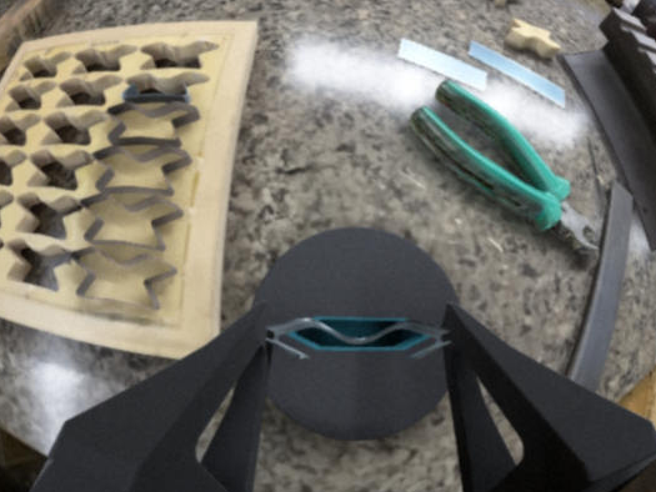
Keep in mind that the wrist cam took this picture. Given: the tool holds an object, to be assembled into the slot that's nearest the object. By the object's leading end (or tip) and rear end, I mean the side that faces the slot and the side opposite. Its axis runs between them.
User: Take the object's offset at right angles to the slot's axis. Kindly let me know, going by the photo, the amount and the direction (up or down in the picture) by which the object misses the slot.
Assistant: Down, 3 mm
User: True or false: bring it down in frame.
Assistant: False
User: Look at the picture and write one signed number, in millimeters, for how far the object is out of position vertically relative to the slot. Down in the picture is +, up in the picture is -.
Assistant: +3 mm
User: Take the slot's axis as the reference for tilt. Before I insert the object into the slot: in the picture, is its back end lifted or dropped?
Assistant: Lifted
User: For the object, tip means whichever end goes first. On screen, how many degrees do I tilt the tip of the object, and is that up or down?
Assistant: 5°, up
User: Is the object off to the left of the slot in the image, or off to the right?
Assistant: It's off to the left.
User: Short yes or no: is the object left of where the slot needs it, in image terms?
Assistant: Yes
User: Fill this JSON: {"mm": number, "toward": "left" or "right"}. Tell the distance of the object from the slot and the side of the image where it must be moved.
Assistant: {"mm": 8, "toward": "right"}
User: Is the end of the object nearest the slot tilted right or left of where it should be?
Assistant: right
